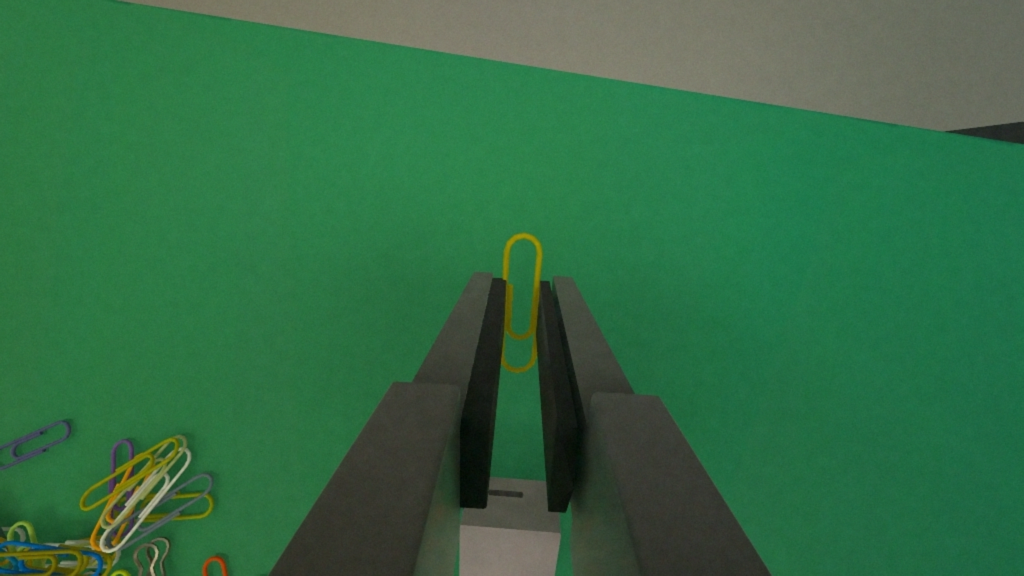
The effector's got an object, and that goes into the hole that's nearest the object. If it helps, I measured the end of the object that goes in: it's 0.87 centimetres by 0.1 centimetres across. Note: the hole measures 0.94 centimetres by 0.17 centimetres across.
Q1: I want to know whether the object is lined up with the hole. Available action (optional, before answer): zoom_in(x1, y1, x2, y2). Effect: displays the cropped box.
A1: zoom_in(240, 140, 650, 550)
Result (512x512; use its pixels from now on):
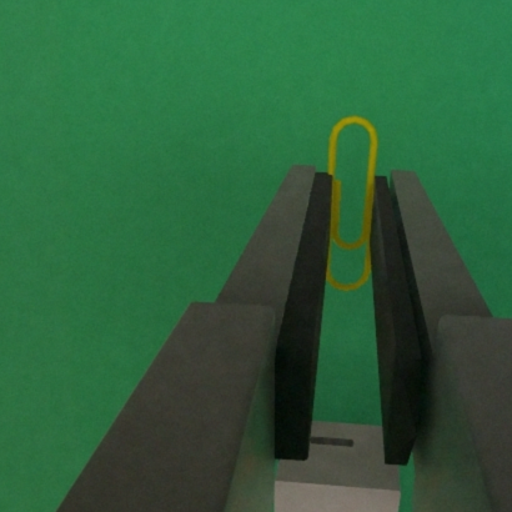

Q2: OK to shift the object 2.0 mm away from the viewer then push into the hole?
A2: Not yet. That move goes the wrong way. Twist the object 3° clockwise, as seen from its rear end. Shift the object 2.0 mm toward the viewer. Then slide it straight in.

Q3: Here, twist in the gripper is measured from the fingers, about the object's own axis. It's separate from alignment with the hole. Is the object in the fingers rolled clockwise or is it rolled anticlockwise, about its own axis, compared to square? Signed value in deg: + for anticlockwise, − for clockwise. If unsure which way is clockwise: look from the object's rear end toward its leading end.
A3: 2
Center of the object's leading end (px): (345, 290)
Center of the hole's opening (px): (332, 441)
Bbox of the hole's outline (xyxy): [309, 436, 354, 446]
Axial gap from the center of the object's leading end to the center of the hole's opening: 36.6 mm
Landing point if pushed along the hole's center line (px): (334, 433)
